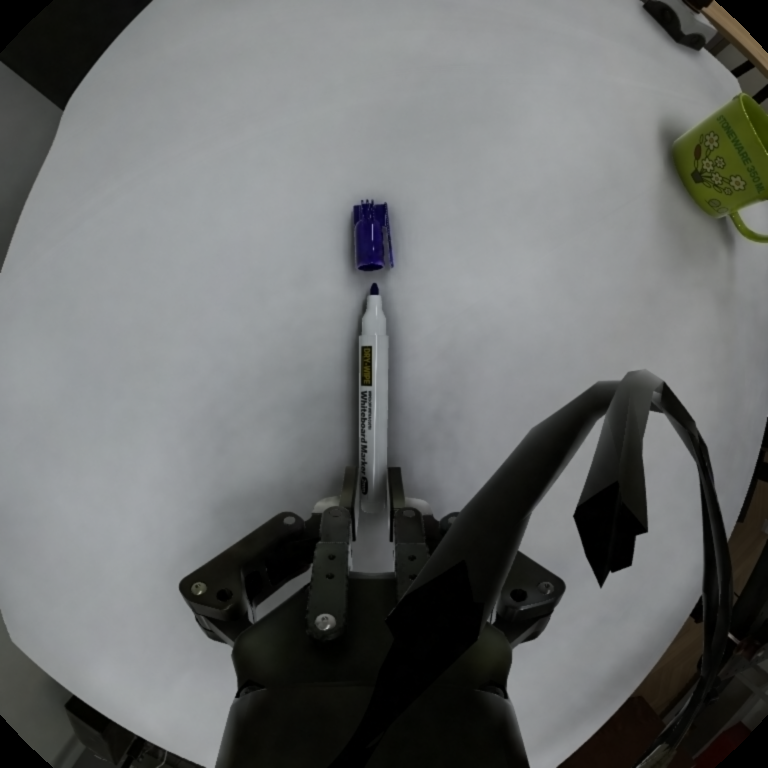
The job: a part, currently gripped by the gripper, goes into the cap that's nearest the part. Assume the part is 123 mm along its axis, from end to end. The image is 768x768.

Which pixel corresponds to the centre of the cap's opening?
(370, 267)
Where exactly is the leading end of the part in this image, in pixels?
(374, 282)
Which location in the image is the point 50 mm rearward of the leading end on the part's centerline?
(373, 377)
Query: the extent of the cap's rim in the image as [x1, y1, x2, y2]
[358, 263, 382, 270]
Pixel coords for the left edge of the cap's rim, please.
(358, 268)
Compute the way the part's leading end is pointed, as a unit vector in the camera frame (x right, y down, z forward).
[0.01, -1.00, -0.04]
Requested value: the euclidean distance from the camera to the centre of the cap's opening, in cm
18.9 cm
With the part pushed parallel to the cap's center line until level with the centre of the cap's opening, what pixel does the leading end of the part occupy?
(373, 267)
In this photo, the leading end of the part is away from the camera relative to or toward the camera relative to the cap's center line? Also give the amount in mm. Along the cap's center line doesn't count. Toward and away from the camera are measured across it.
0.0 mm
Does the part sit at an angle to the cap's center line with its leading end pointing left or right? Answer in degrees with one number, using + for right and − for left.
+4
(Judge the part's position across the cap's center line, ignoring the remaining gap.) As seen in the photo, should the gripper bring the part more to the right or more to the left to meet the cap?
It should bring it more to the left.
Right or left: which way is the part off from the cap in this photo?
It's off to the right.
